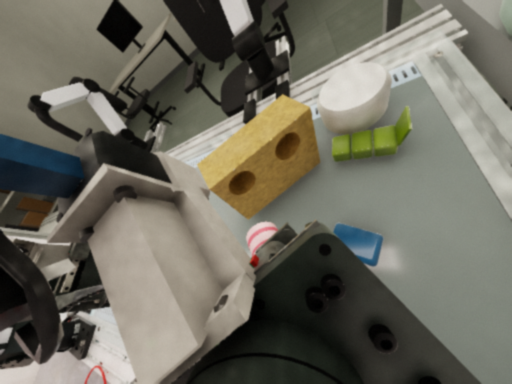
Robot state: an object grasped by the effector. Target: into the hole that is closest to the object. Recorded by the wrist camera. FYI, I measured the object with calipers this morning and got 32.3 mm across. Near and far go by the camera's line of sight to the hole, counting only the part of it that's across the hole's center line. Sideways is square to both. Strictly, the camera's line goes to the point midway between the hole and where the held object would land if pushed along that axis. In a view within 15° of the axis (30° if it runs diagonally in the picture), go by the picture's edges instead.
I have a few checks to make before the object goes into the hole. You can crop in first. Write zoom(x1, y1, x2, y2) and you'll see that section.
zoom(170, 130, 300, 260)
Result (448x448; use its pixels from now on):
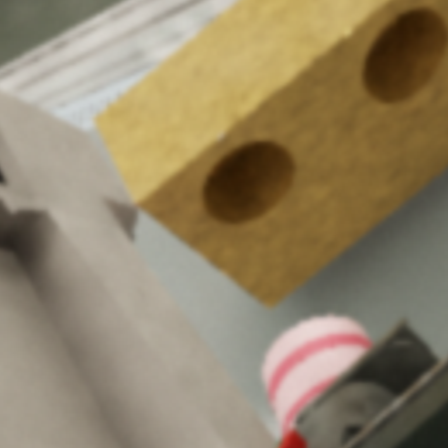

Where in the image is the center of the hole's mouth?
[249, 184]

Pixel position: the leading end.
[314, 354]

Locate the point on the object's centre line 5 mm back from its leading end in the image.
[320, 367]

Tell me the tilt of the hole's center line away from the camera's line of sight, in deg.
46

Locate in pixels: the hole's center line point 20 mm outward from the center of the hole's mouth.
[274, 217]

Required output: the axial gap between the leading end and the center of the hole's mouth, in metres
0.0750

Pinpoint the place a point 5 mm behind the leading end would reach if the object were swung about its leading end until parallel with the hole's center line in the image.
[322, 368]

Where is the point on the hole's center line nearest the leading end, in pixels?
[358, 333]

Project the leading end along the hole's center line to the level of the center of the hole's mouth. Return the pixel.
[213, 197]

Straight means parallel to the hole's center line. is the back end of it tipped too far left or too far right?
left

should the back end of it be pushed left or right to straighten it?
right

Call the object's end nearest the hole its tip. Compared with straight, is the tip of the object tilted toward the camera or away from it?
The tip is tilted 14° away from the camera.

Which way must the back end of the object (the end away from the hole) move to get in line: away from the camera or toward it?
Away from the camera
